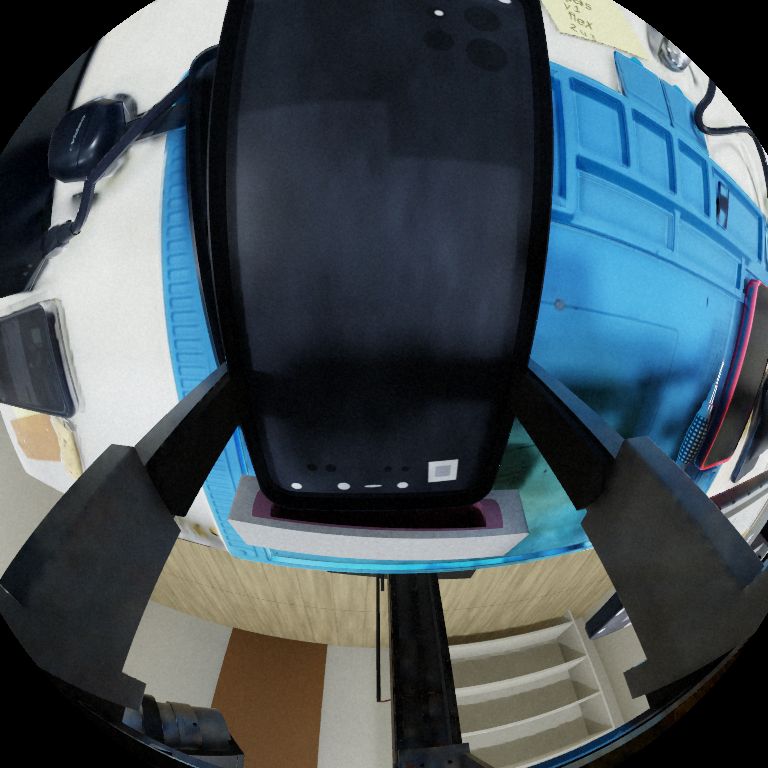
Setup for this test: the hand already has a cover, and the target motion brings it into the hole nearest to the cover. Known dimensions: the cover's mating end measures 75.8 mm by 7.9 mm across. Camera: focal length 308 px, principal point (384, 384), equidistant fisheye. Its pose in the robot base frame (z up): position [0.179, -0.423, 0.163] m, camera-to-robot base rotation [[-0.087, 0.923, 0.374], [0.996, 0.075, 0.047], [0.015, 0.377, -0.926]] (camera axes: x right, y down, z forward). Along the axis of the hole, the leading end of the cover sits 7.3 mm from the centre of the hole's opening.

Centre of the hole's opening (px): (380, 513)
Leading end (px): (376, 503)
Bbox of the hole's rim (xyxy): [268, 490, 487, 526]
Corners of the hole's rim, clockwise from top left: (275, 490), (482, 501), (487, 526), (268, 516)
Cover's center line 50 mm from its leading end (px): (378, 368)
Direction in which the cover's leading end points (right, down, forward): [-0.02, 0.88, 0.47]
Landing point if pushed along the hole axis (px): (375, 512)
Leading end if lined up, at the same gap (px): (382, 504)

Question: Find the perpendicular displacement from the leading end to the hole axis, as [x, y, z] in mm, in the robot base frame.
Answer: [0.0, 1.9, 0.1]

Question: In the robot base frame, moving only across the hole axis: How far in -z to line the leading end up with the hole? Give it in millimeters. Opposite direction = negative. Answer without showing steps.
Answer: 0

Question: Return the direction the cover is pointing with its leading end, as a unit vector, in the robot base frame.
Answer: [0.99, 0.07, -0.11]

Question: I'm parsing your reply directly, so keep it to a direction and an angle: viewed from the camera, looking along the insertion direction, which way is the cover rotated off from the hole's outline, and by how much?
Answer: counterclockwise 2°

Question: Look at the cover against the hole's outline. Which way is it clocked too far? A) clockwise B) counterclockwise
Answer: B

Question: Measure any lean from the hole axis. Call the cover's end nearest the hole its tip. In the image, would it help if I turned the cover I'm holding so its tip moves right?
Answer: No

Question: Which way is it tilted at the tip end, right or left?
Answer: right

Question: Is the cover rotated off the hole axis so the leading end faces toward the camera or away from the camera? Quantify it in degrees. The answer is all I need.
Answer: Toward, 12°
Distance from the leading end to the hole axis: 2 mm
